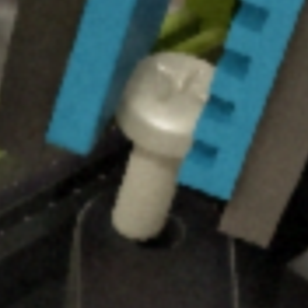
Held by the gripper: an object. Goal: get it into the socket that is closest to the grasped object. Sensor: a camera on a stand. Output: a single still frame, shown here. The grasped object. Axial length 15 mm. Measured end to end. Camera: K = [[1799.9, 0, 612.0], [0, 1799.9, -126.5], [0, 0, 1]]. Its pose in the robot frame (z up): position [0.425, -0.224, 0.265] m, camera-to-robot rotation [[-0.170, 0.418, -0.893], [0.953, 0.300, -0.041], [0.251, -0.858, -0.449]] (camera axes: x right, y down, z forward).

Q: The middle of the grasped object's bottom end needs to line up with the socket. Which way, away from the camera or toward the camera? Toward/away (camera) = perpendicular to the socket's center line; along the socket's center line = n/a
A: away
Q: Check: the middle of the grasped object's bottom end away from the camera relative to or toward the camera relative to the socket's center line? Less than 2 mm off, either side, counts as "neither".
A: neither
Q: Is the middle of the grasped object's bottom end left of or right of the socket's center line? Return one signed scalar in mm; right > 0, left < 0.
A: -1.4
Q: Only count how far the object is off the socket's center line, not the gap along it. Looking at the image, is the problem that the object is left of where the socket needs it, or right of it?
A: It's left of it.
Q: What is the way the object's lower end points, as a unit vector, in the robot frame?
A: [-0.11, -0.13, -0.98]
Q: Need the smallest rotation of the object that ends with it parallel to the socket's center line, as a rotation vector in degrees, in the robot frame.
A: [8, -7, 0]
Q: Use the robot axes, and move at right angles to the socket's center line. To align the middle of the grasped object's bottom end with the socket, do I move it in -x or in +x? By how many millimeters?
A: -x, 1.7 mm
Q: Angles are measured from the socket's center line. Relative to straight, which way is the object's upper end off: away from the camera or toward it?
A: Its upper end is off toward the camera.
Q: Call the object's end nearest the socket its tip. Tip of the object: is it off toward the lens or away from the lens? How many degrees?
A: Away from the lens, 8°
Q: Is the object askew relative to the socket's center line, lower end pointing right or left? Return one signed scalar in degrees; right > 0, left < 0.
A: -5
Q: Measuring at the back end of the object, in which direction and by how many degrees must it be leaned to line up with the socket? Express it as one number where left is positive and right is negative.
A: +5°
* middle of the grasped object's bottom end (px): (137, 223)
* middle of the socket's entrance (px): (154, 228)
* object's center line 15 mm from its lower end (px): (180, 88)
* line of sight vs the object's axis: 41°
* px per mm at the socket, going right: 13.1
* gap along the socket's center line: 1.5 mm
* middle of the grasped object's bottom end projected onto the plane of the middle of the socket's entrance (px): (134, 237)
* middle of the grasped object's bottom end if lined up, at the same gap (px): (157, 214)
